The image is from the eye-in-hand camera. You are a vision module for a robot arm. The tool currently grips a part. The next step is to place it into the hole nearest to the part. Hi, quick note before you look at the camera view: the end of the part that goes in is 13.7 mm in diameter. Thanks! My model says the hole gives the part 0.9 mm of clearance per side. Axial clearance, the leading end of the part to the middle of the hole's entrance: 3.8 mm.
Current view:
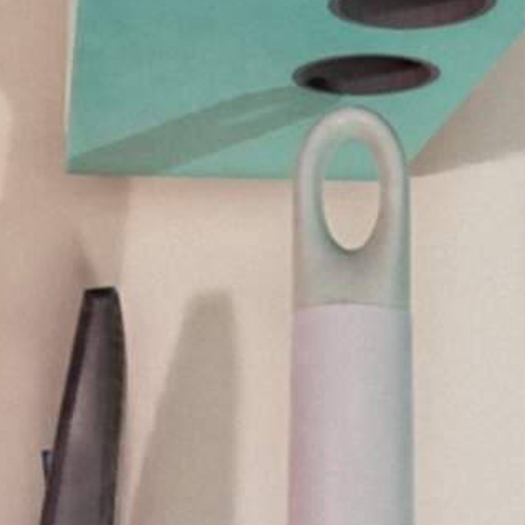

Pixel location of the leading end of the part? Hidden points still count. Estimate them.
[351, 107]
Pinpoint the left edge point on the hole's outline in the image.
[299, 77]
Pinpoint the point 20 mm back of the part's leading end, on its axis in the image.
[351, 275]
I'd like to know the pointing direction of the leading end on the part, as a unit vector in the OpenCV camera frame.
[0.02, -0.94, 0.33]
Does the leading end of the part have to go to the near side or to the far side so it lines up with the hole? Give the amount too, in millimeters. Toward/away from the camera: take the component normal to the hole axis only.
0.3 mm to the near side
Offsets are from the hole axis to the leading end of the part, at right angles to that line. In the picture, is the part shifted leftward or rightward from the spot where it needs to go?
It's shifted leftward.
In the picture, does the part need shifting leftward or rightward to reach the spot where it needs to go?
It needs shifting rightward.
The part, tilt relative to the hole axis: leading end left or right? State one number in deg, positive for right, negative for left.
1.1
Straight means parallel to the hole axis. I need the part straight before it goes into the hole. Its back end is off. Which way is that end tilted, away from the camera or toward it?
Toward the camera.
